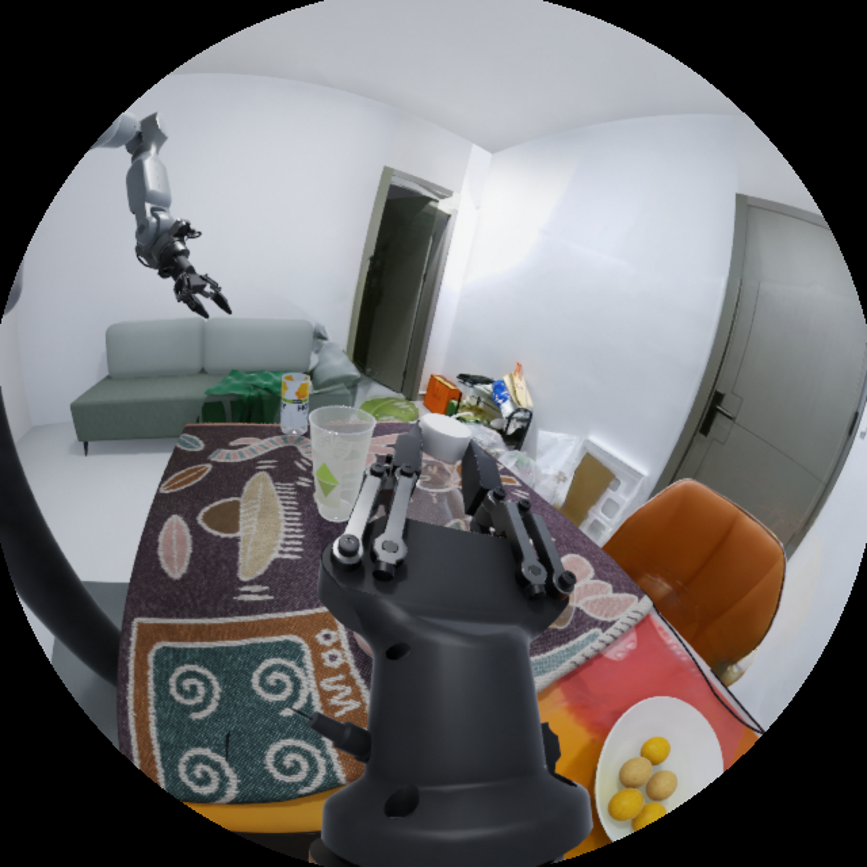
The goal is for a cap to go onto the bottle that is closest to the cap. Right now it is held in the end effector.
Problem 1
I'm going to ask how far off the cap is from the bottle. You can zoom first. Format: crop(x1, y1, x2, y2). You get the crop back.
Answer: crop(360, 390, 500, 530)
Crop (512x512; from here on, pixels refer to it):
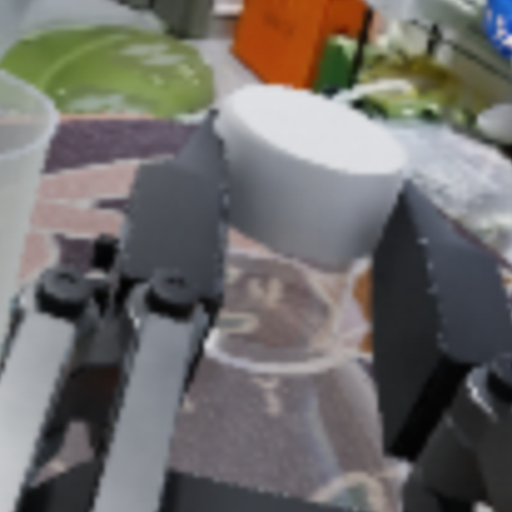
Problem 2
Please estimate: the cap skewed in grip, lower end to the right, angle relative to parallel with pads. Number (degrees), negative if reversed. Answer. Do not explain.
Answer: -1
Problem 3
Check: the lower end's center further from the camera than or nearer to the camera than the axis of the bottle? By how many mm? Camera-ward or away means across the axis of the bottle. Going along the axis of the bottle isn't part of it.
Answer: further, 3.1 mm
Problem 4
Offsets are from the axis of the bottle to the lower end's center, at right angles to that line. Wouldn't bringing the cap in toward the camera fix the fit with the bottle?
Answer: Yes
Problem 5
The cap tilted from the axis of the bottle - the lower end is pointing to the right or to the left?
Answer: left
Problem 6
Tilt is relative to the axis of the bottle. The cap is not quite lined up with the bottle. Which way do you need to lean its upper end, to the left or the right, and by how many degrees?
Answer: To the left, 7°
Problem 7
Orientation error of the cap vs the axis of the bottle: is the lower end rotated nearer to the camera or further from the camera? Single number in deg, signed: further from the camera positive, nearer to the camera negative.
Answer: -1
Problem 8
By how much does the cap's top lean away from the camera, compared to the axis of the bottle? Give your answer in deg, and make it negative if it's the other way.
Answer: 1
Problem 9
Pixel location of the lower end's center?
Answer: [288, 208]
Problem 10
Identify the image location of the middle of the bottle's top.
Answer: [263, 298]
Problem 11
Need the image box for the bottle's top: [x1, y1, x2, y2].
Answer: [156, 244, 366, 362]
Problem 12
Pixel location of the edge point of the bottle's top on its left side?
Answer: [158, 272]
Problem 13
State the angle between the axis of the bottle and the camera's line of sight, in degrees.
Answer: 59°
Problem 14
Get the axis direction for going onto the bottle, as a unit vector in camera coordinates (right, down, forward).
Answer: [-0.21, 0.89, 0.41]
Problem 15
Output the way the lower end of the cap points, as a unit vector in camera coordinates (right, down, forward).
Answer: [-0.32, 0.86, 0.38]
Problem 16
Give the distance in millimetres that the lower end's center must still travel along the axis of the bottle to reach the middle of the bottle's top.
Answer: 16.5 mm
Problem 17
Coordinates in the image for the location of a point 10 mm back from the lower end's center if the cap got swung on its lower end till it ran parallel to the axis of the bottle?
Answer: [301, 155]
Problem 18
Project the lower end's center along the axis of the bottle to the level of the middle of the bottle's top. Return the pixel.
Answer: [267, 290]
